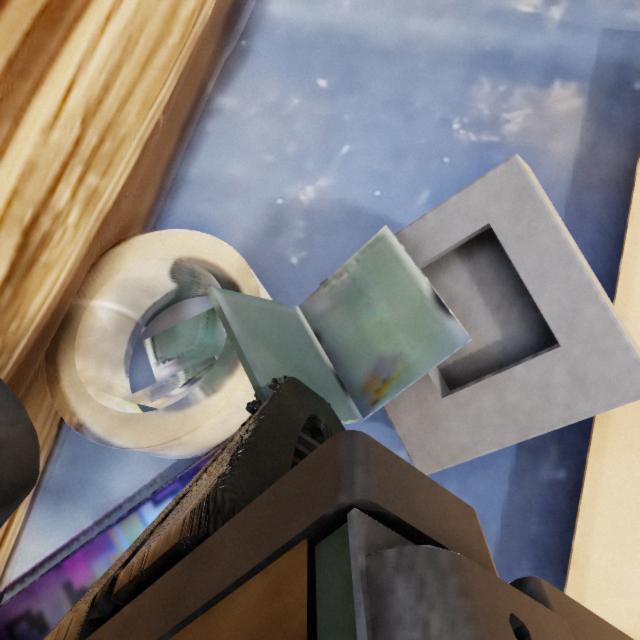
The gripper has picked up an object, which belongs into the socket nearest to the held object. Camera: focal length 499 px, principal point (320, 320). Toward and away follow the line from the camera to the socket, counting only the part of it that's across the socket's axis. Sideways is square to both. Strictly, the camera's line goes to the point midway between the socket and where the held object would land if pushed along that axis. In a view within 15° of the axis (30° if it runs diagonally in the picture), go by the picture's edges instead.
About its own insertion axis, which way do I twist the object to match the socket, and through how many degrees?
Clockwise, through 11 degrees.
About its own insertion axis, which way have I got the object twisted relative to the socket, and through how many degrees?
Counterclockwise, through 11 degrees.
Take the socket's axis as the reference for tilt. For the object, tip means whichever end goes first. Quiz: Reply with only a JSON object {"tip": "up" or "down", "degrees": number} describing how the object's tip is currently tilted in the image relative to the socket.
{"tip": "down", "degrees": 14}
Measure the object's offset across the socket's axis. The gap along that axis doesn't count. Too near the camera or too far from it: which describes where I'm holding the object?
Too far from it.
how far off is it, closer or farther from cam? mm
farther, 18.9 mm
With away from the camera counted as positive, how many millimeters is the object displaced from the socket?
18.9 mm
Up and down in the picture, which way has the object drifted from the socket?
Up
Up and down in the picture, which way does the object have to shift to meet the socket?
Down
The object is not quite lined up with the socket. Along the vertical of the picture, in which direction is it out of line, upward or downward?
Upward
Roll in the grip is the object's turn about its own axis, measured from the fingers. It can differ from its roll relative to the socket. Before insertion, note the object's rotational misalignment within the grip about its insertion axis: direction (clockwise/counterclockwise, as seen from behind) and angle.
Clockwise, 2°
